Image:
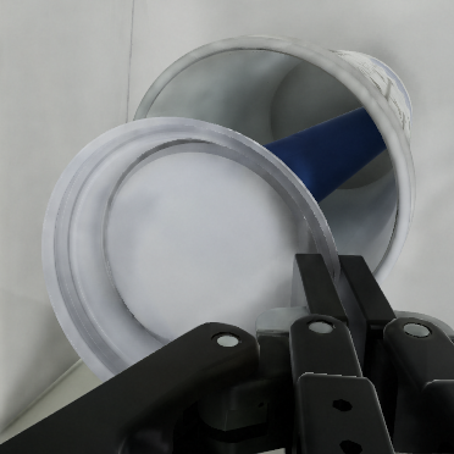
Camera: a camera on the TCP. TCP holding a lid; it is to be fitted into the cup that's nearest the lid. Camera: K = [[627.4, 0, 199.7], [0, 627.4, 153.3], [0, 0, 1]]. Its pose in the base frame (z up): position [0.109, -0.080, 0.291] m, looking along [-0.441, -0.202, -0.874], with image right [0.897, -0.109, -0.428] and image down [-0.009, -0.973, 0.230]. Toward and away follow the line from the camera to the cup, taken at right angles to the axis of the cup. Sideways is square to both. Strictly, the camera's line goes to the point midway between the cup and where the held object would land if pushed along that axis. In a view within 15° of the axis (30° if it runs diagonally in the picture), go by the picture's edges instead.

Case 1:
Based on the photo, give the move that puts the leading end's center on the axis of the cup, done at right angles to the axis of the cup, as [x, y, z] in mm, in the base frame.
[15.8, 19.8, 0.0]
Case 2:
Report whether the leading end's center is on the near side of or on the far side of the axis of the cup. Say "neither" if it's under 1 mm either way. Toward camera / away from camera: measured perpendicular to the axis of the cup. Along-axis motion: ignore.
Far side
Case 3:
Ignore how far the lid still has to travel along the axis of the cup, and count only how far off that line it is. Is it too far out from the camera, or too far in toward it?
Too far out from the camera, 24.7 mm.
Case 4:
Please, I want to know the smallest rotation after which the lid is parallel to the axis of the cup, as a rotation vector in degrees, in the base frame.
[2, -3, 0]
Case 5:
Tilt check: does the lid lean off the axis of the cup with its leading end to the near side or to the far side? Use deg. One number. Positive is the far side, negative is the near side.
4
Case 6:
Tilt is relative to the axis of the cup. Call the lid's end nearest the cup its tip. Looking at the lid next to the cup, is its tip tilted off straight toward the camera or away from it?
Its tip is tilted off away from the camera.
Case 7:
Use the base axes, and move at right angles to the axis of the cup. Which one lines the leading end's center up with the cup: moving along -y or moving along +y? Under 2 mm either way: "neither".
+y
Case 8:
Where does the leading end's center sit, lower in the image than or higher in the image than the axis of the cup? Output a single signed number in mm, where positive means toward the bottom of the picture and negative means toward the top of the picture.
5.9
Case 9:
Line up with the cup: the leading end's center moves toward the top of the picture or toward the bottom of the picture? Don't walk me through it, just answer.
Up
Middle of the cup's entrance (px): [252, 188]
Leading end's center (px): [204, 254]
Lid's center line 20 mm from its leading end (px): [178, 278]
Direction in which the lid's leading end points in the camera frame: [0.38, -0.19, 0.91]
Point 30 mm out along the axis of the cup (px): [211, 221]
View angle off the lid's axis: 30°
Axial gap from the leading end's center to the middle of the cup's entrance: 5.2 mm
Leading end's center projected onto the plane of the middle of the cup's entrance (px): [211, 248]
